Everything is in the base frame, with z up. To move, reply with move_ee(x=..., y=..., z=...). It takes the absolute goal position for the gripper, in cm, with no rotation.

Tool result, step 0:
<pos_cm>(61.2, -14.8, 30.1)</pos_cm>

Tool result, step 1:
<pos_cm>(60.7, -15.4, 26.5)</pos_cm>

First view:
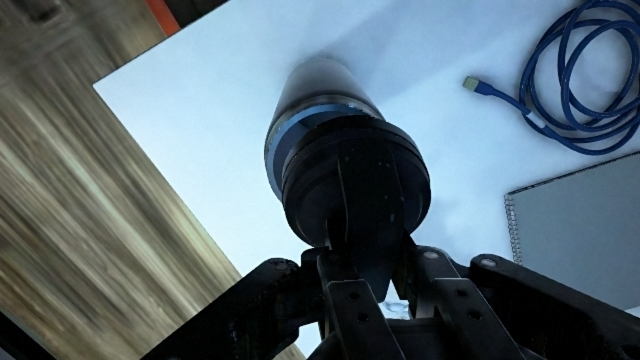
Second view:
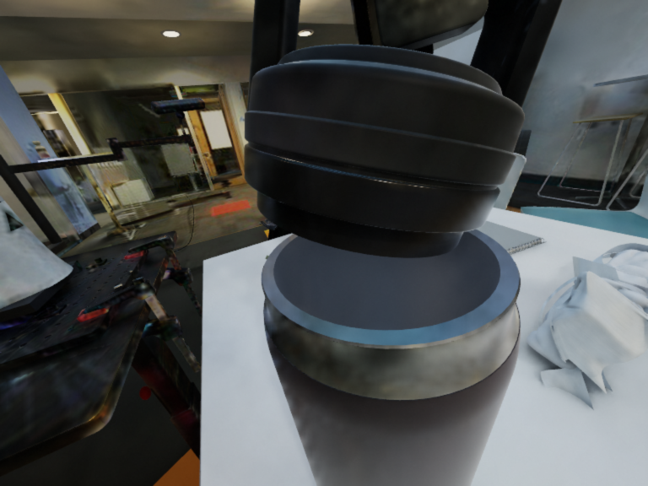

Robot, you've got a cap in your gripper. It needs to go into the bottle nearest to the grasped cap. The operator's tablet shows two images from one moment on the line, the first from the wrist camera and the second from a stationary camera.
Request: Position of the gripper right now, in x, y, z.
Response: (60.7, -15.4, 26.5)
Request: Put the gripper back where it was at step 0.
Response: move_ee(x=61.2, y=-14.8, z=30.1)
